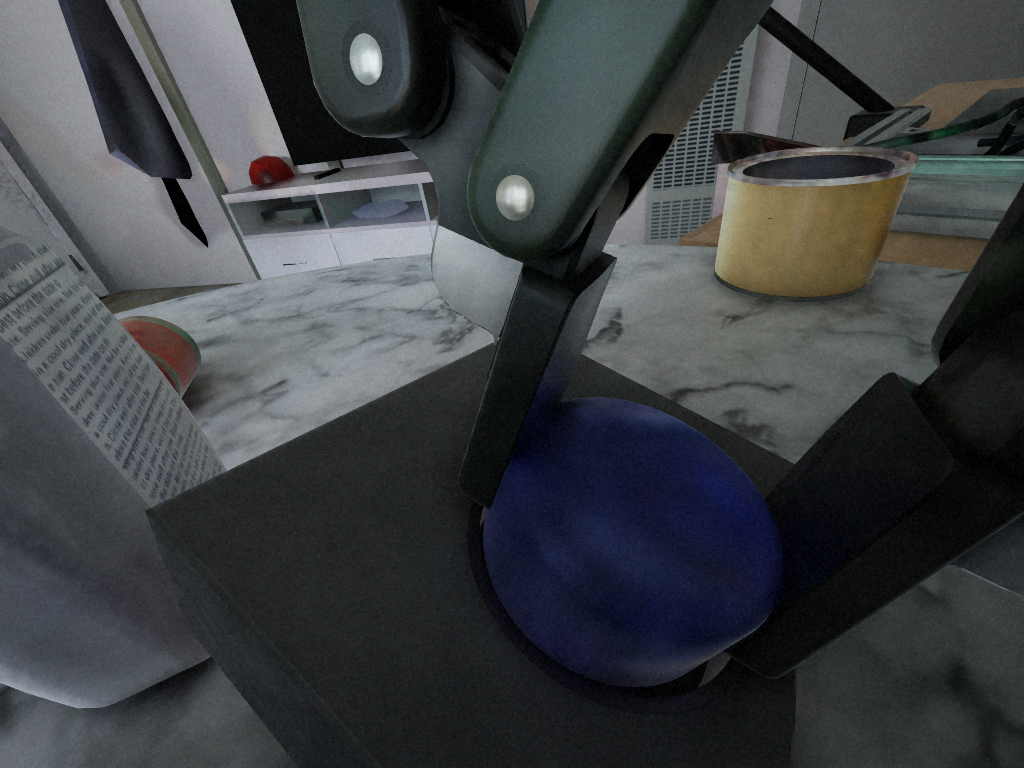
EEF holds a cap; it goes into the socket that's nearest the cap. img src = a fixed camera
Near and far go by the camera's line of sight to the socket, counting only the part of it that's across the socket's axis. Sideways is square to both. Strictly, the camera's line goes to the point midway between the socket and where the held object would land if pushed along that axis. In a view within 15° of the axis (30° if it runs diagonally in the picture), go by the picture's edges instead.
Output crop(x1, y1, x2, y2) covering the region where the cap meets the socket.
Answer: crop(400, 198, 970, 768)
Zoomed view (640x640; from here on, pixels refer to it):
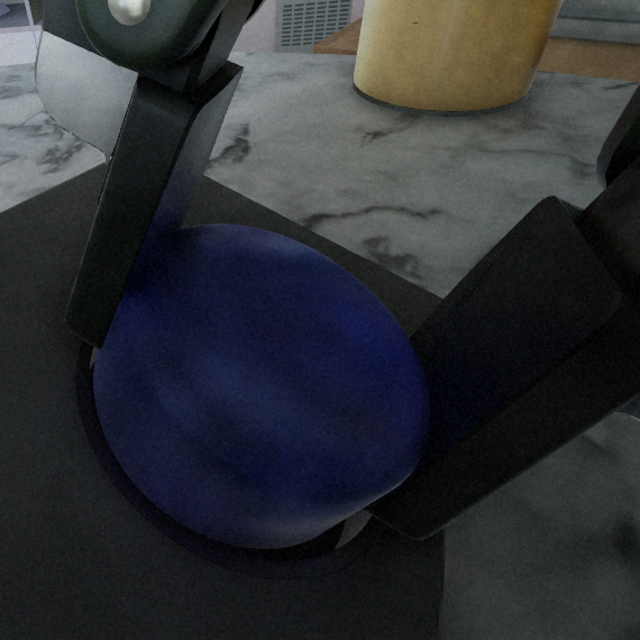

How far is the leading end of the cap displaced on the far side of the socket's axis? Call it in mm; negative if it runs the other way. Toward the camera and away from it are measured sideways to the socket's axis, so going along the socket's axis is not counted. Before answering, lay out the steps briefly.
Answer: Leading end at (227, 391), socket at (234, 390)
Gap along the axis ≈ 3.0 mm
Pushed straight in, it lands at (220, 404)
Its miss has a component of 19.8 px closer to the camera
Scale that way ≈ 5.15 px/mm
Offset = 19.8 / 5.15 = 3.8 mm
=> -3.8

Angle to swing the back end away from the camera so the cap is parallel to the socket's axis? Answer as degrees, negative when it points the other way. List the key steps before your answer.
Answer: If it were straight, the cap would be seen about 43° from end-on
It's seen about 40° from end-on
Its back end leans 43 - 40 = 3° closer to the camera, so its leading end points farther from the camera
=> +3
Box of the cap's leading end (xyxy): [92, 289, 360, 550]
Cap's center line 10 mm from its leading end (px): (255, 350)
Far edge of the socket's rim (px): (279, 313)
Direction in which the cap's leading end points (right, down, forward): [-0.24, 0.76, 0.60]
